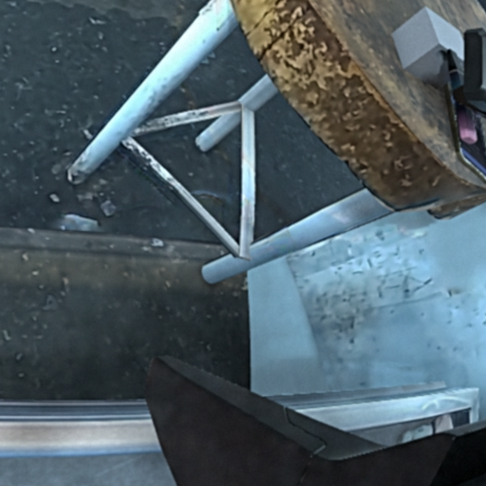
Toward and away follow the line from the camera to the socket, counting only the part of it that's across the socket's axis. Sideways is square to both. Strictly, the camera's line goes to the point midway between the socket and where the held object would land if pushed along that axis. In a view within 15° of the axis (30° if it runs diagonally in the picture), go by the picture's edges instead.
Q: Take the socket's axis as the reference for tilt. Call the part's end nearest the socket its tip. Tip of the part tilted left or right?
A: Right
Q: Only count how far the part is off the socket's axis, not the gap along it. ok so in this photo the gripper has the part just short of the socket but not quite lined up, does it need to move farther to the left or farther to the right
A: farther to the left
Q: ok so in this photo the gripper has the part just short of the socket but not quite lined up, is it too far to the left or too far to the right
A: too far to the right
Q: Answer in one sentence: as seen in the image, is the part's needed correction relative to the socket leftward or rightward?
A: Its needed correction is leftward.
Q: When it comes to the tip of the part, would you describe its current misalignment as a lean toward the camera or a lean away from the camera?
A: Toward
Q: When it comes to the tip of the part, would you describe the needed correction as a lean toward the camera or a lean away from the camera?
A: Away
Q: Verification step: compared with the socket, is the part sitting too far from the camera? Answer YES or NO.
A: NO
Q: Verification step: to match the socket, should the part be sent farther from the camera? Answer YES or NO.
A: YES
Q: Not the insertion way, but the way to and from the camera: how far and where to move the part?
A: 4.1 mm farther from the camera
